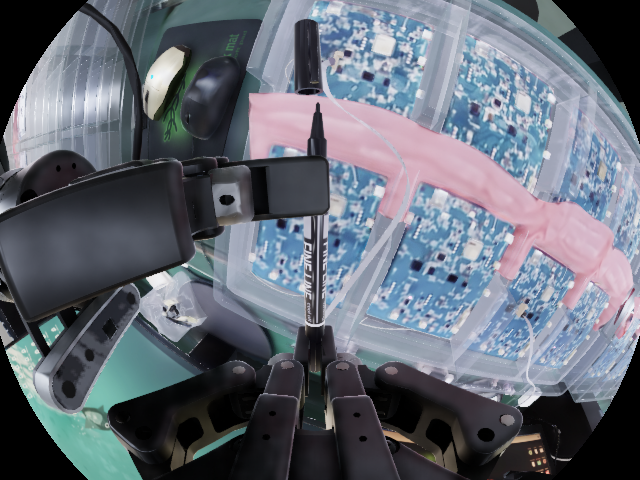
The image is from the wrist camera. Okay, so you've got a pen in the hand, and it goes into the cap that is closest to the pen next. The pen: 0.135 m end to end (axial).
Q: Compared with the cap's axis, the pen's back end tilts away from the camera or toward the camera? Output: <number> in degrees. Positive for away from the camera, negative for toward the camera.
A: -1
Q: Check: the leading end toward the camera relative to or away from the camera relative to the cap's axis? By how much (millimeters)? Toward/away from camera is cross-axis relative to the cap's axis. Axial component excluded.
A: 0.0 mm
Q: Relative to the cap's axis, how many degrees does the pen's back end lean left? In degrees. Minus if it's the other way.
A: +3
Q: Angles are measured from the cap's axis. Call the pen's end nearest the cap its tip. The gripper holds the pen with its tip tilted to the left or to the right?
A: The tip is tilted to the right.
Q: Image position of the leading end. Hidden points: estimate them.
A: [317, 102]
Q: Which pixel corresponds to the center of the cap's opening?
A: [308, 91]
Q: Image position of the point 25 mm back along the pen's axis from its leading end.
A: [316, 166]
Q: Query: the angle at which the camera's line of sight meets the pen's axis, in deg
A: 76 degrees
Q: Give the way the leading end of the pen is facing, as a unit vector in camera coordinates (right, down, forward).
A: [0.02, -0.94, -0.34]
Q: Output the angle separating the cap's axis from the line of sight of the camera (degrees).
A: 74 degrees
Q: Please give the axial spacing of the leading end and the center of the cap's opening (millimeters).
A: 4.5 mm
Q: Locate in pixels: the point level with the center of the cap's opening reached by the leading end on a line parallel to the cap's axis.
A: [317, 91]
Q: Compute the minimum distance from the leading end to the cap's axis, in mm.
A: 3.2 mm
